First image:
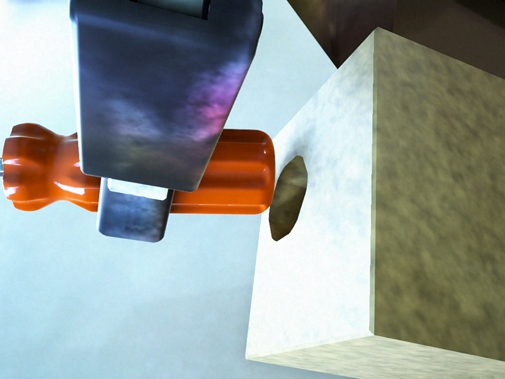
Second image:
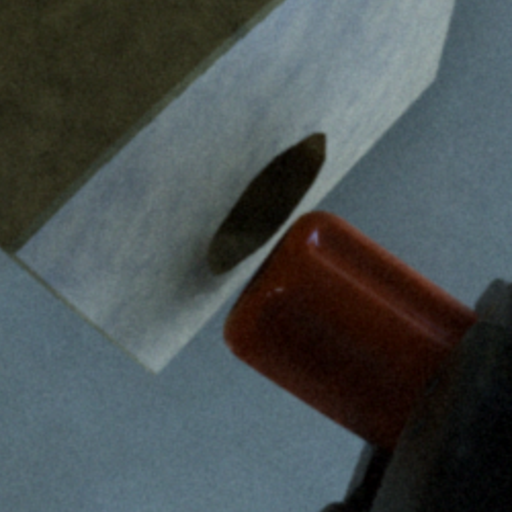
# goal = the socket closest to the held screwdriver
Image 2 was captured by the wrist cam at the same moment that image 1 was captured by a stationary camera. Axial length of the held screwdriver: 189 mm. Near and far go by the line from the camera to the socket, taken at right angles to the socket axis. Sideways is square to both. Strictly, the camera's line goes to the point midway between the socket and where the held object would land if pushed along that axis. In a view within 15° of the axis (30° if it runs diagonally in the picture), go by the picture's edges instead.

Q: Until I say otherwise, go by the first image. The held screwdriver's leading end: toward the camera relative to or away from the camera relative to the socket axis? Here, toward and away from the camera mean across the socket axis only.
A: away

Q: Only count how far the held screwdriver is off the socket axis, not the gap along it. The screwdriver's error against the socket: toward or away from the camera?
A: Away

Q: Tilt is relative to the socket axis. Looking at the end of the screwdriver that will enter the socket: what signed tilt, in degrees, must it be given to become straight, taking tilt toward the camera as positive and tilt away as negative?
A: -10°

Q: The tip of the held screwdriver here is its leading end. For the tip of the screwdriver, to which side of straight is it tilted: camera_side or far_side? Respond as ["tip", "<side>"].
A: ["tip", "camera_side"]

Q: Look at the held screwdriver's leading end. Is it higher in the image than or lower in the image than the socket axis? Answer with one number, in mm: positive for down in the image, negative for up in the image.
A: -7
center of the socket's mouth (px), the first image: [286, 198]
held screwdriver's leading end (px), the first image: [271, 172]
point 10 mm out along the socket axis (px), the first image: [260, 190]
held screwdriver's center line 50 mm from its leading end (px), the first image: [125, 169]
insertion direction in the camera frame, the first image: [0.92, 0.26, 0.29]
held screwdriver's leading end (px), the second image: [260, 269]
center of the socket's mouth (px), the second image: [269, 205]
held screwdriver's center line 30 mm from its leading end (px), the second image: [407, 369]
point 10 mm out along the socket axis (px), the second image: [313, 243]
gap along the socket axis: 6 mm
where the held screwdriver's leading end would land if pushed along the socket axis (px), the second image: [234, 246]
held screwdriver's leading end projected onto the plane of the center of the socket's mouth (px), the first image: [286, 177]

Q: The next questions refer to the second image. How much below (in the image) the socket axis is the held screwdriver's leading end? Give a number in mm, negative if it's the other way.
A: +9

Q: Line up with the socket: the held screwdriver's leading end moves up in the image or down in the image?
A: up

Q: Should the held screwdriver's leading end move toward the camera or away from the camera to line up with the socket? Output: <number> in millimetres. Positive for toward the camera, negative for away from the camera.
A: 0
